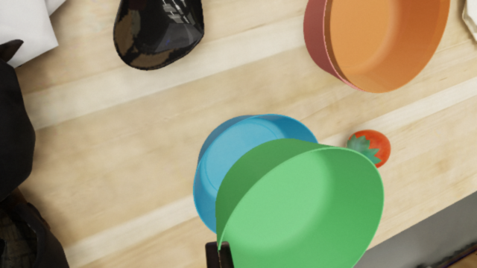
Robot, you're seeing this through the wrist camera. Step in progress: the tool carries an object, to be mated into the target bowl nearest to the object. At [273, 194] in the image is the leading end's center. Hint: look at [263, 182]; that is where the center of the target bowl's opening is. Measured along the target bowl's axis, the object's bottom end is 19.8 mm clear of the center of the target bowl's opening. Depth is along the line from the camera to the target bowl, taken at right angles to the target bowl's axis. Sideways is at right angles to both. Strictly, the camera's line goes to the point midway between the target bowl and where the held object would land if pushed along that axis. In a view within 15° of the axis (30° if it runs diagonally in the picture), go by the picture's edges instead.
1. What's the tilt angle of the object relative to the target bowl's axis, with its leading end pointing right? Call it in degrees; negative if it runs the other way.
0

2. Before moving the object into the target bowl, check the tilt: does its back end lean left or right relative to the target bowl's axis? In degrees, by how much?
0°

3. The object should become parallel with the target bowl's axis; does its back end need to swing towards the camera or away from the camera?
Towards

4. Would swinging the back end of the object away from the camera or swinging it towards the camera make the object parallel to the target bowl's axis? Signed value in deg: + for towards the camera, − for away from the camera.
3

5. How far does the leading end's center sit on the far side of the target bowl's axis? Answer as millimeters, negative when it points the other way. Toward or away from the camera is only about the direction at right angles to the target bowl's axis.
1

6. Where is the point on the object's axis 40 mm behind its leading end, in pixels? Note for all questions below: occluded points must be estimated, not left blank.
[302, 228]

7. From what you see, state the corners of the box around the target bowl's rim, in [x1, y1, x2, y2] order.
[195, 116, 321, 240]

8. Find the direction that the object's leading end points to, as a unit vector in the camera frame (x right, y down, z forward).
[-0.35, -0.33, 0.88]

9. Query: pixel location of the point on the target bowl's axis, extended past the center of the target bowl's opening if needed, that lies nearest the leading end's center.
[273, 193]

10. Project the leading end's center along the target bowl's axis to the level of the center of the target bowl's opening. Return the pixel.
[263, 183]
